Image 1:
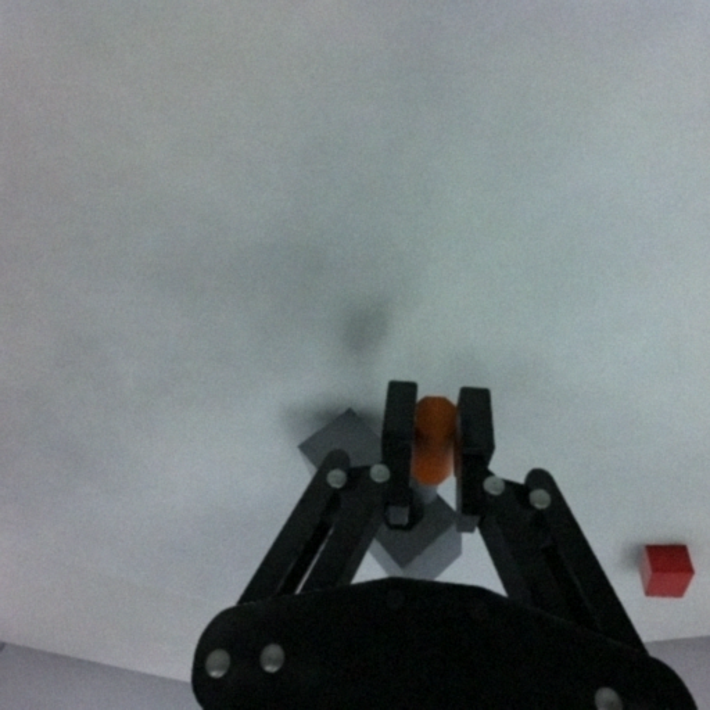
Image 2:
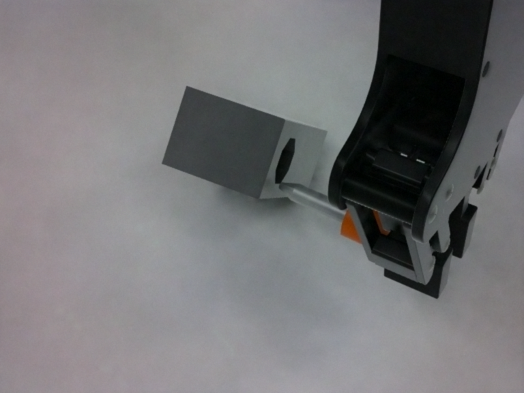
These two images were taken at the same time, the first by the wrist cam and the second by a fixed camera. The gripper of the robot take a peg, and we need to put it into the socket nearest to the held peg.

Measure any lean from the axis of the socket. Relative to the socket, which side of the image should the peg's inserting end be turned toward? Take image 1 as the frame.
Right
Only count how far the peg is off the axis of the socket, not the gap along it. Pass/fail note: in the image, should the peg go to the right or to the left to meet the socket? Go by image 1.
To the left
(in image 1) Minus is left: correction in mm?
-9.3 mm
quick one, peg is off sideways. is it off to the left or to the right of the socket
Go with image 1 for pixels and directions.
to the right
